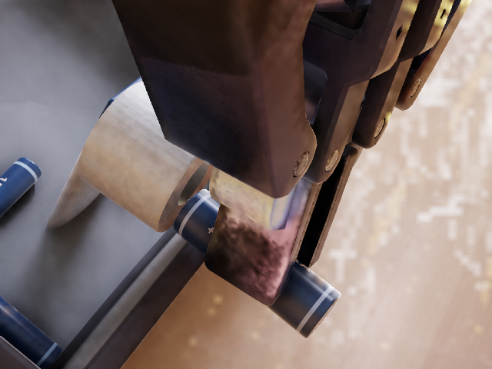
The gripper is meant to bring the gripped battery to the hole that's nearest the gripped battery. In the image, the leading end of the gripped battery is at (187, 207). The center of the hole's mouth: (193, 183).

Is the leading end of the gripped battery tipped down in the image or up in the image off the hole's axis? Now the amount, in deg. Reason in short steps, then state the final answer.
Leading end at (187, 207)
30 mm back along its center line: (270, 274)
If it were straight, that would be at (276, 268)
The difference has a component of 7.3 px down in the image
At about 3.73 px/mm, that's 7.3 / 3.73 = 2.0 mm
Its tail end leans asin(2.0 / 30) = 4° that way, so its leading end points up in the image
Final answer: Up, 4°
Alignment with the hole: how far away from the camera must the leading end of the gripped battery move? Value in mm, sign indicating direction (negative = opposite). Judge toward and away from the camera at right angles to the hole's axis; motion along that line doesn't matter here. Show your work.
Leading end at (187, 207), hole at (193, 183)
Gap along the axis ≈ 3.4 mm
Pushed straight in, it lands at (177, 200)
Its miss has a component of 3.9 px toward the camera
Scale that way ≈ 0.74 px/mm
Offset = 3.9 / 0.74 = 5.3 mm
Final answer: 5.3
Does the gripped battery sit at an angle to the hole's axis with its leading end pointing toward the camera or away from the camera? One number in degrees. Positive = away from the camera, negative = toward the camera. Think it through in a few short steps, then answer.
If it were straight, the gripped battery would be seen about 79° from end-on
It's seen about 71° from end-on
Its tail end leans 79 - 71 = 8° toward the camera, so its leading end points away from the camera
Final answer: 8
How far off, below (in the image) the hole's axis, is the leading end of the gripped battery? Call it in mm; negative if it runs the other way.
6.6
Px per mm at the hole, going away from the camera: 0.7
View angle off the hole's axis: 78°
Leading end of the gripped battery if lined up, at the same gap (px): (203, 190)
